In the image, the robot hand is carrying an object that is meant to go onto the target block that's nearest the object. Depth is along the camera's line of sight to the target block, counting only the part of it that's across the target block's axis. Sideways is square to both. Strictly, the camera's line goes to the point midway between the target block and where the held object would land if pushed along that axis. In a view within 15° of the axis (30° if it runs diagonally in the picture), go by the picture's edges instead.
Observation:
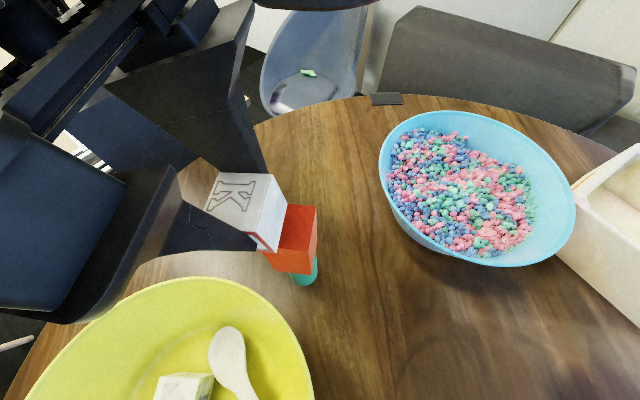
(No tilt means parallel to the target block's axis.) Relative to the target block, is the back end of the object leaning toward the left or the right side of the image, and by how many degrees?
Toward the left side, 7 degrees

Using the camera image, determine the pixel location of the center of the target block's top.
x=287, y=224

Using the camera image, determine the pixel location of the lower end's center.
x=258, y=225

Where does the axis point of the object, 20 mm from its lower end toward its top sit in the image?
x=244, y=209

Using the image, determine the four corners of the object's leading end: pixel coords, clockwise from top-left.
x=242, y=200, x=288, y=203, x=276, y=253, x=226, y=248

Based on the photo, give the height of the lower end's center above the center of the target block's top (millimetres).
4.4

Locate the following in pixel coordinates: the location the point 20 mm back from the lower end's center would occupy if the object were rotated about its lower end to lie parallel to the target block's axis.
x=249, y=209

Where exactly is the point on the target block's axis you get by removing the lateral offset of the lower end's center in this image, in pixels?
x=286, y=221

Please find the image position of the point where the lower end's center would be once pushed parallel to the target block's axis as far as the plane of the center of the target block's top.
x=260, y=228
